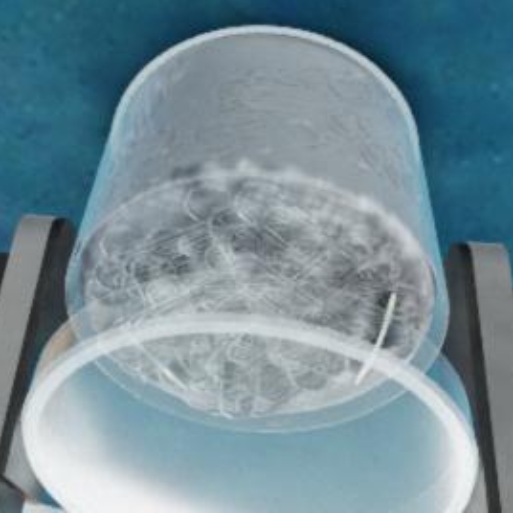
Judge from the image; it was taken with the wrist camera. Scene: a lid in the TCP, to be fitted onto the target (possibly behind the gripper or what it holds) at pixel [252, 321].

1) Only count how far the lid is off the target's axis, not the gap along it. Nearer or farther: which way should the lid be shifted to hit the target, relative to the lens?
Nearer
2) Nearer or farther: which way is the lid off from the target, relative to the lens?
Farther
